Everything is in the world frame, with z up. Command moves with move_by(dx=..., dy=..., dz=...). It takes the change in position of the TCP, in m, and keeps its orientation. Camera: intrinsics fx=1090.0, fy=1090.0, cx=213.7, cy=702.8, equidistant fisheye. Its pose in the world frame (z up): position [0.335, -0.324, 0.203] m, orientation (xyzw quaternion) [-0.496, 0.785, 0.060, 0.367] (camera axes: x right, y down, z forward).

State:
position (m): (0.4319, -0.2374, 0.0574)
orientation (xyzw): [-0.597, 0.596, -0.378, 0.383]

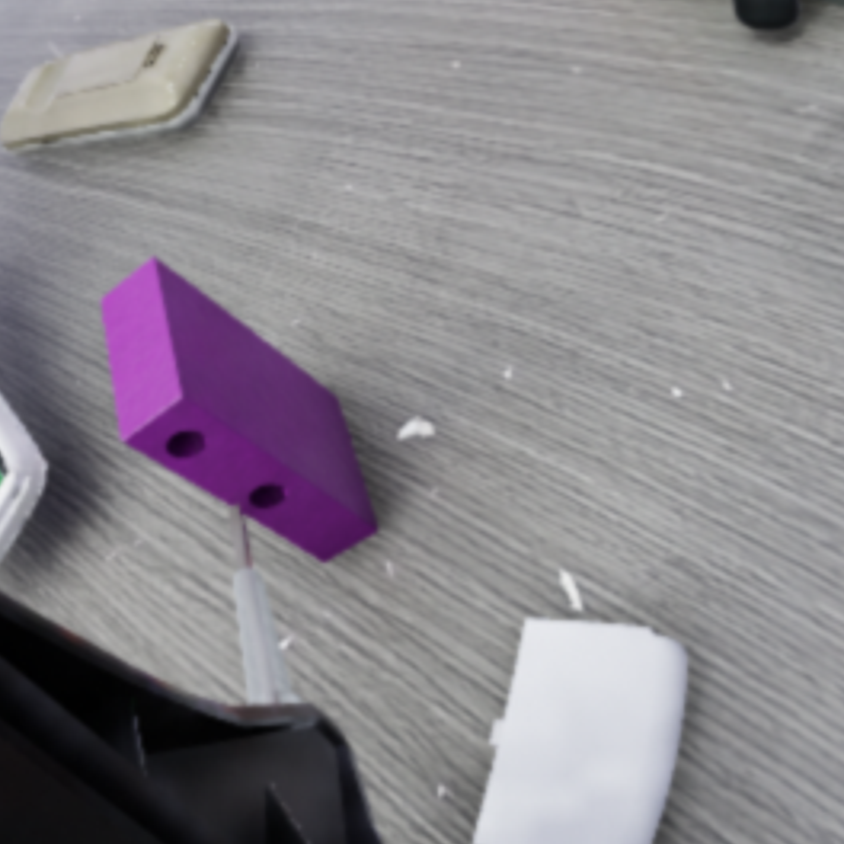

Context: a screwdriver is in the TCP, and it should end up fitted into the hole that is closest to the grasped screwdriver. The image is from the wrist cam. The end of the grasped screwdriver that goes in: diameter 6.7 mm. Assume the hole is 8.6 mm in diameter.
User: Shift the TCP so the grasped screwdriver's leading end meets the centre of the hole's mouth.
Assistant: move_by(dx=0.0001, dy=-0.0071, dz=-0.0038)
